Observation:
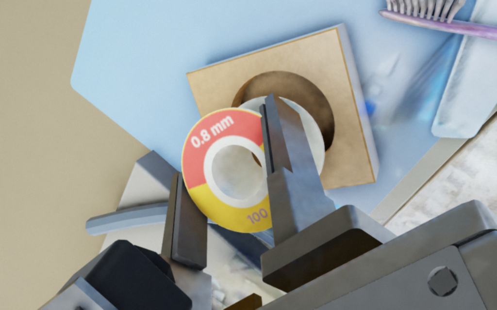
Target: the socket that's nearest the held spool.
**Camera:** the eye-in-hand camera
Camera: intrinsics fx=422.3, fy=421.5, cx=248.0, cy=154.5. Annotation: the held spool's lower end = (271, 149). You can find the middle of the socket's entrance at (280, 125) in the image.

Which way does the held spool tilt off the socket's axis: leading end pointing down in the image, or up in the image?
Down
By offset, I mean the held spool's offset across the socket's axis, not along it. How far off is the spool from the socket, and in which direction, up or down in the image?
10.3 mm down
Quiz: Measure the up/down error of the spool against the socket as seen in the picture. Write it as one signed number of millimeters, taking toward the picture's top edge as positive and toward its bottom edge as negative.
-10.3 mm
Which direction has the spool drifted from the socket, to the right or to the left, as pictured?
It has drifted to the left.
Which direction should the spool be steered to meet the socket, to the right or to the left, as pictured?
It should be steered to the right.
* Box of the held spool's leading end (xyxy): [223, 96, 324, 200]
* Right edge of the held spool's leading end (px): (324, 157)
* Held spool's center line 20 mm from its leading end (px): (254, 160)
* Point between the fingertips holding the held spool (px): (232, 148)
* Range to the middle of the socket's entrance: 19.7 cm
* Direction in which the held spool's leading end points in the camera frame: [0.40, -0.24, 0.88]
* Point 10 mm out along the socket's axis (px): (273, 131)
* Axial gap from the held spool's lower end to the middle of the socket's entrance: 0.62 cm
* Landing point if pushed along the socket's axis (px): (275, 145)
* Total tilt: 7°
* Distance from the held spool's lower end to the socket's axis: 1.05 cm
